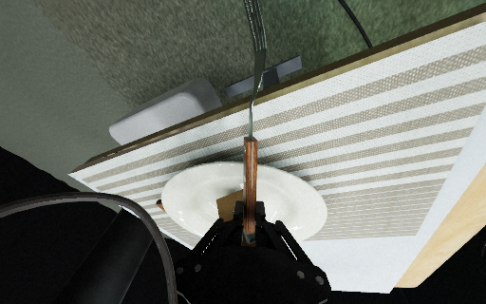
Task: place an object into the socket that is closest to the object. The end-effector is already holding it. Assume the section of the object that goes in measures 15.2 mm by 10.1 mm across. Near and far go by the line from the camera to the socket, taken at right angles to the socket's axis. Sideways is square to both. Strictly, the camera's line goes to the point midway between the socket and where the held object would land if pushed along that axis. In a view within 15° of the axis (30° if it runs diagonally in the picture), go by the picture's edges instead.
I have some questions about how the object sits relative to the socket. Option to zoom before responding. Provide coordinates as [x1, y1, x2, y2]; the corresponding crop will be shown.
[190, 150, 290, 250]
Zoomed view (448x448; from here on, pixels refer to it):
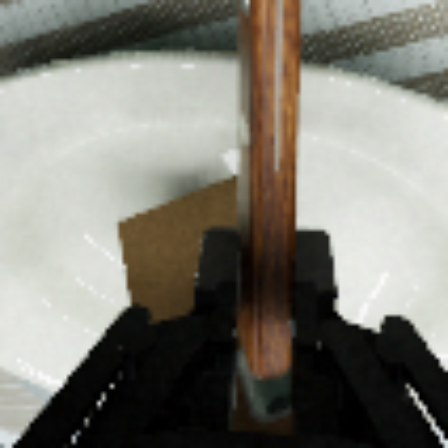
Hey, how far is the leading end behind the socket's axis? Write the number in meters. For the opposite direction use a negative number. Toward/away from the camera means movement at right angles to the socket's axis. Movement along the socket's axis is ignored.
0.0025
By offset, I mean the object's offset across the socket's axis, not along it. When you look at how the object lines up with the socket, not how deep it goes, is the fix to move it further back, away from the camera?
No
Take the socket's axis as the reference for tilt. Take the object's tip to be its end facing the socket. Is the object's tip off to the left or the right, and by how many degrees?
The left, 18.4°
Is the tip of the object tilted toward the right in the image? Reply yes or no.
no
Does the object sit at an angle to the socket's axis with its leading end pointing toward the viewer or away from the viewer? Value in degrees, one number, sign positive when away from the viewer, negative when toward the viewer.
-8.7
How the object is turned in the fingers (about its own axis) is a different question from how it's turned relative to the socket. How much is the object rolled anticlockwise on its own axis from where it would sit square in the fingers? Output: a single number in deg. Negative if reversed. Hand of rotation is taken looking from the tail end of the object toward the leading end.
16.5
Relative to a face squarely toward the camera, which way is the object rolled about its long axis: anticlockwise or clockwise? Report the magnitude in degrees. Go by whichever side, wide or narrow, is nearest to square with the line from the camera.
Anticlockwise, 16.2°
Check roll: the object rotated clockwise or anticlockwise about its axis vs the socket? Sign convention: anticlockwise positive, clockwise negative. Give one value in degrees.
-0.8
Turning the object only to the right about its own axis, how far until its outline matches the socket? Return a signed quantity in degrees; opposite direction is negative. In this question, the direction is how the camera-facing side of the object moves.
0.8
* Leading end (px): (264, 356)
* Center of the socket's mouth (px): (269, 376)
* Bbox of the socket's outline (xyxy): [241, 339, 298, 416]
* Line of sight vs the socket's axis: 25.0°
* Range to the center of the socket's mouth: 18.2 cm
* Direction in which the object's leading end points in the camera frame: [0.00, 0.91, 0.41]
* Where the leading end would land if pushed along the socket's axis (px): (267, 364)
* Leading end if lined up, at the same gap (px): (265, 368)
